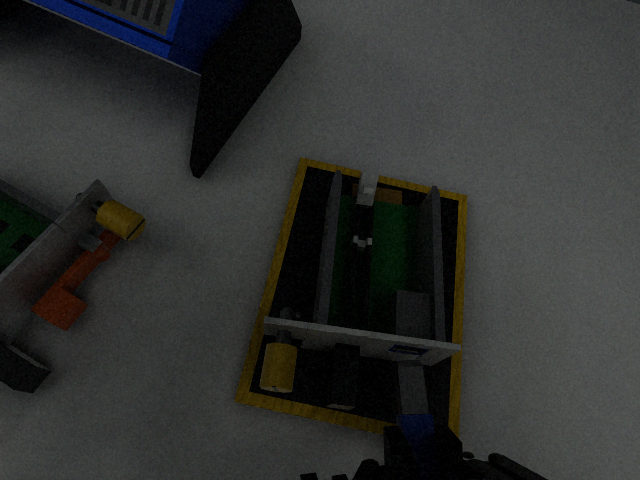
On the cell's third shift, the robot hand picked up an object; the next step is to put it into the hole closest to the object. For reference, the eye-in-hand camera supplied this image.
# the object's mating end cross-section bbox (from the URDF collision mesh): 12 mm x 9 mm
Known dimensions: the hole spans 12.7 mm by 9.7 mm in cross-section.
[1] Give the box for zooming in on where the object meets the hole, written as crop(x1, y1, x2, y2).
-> crop(340, 320, 500, 480)
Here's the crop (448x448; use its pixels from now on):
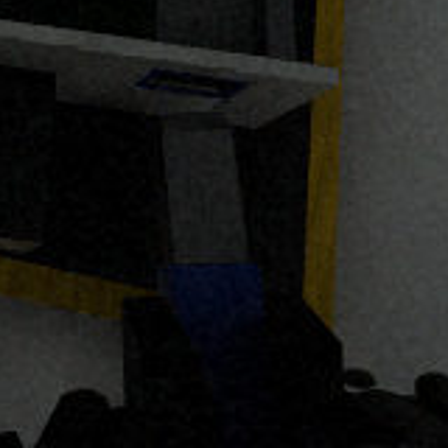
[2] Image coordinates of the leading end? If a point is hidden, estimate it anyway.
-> (188, 115)
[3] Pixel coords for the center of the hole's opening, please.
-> (192, 85)
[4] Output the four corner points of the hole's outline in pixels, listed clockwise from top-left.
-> (145, 86), (162, 72), (240, 83), (220, 97)
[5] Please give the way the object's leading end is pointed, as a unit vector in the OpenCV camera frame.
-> [-0.03, -0.91, 0.42]
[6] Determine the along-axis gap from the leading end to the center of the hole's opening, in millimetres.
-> 6.0 mm
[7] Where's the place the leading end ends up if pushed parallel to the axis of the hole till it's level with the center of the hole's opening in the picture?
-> (188, 80)
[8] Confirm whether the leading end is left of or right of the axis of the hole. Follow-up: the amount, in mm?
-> left, 0.6 mm
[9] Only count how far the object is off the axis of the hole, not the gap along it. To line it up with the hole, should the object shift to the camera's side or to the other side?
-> the other side
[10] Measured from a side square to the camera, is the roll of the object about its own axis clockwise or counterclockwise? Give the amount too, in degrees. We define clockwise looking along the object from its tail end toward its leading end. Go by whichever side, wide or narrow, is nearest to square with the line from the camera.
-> clockwise, 13 deg
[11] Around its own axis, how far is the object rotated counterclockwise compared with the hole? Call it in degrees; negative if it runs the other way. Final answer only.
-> +5
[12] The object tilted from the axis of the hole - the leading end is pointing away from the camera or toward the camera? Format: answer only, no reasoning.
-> toward
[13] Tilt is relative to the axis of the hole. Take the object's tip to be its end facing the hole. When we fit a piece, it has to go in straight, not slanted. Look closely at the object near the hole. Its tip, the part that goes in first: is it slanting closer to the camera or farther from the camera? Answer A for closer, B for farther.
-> A
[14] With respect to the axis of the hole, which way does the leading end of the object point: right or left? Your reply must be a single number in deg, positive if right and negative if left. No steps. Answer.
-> -7
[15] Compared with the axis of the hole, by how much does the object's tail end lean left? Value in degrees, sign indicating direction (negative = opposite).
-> -7
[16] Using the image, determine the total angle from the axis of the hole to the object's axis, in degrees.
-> 9 deg
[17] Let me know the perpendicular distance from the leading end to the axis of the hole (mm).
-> 3.3 mm
